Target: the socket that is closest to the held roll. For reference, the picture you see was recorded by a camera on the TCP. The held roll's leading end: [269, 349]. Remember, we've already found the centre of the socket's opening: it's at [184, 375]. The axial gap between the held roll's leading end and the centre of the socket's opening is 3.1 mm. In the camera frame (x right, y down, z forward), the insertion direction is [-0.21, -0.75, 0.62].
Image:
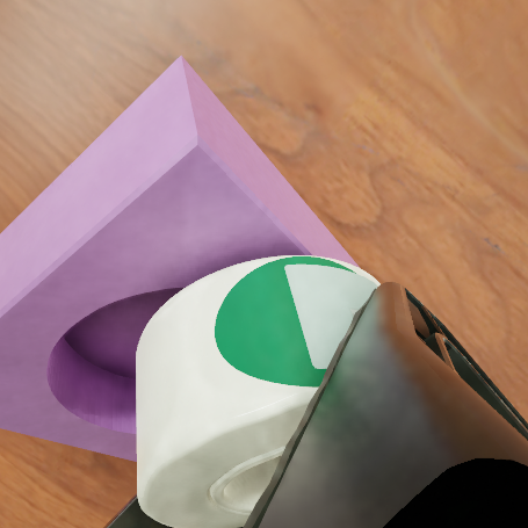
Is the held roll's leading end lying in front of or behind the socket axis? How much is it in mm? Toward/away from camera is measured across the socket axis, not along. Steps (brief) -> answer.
Leading end at [269, 349], socket at [184, 375]
Gap along the axis ≈ 3.1 mm
Pushed straight in, it lands at [266, 338]
Its miss has a component of 22.3 px toward the viewer
Scale that way ≈ 2.66 px/mm
Offset = 22.3 / 2.66 = 8.4 mm
Answer: in front, 8.4 mm
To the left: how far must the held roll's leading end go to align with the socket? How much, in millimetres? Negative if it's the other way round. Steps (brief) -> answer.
Leading end at [269, 349], socket at [184, 375]
Gap along the axis ≈ 3.1 mm
Pushed straight in, it lands at [266, 338]
Its miss has a component of 87.3 px to the right
Scale that way ≈ 4.59 px/mm
Offset = 87.3 / 4.59 = 19.0 mm
Answer: 19.0
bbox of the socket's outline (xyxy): [48, 287, 302, 434]
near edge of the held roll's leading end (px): [266, 252]
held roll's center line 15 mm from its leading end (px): [285, 412]
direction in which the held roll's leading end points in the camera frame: [-0.21, -0.76, 0.62]
